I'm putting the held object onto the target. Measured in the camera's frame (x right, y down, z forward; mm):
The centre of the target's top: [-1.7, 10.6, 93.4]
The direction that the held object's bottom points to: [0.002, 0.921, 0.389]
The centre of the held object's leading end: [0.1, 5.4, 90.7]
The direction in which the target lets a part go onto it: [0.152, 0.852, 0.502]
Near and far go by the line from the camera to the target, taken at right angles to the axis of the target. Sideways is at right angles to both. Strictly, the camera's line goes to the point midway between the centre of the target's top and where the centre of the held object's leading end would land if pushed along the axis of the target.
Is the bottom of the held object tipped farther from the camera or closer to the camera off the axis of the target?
closer

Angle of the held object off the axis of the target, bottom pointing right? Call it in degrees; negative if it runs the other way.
-9

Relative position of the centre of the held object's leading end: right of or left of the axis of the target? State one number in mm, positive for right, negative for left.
2.6
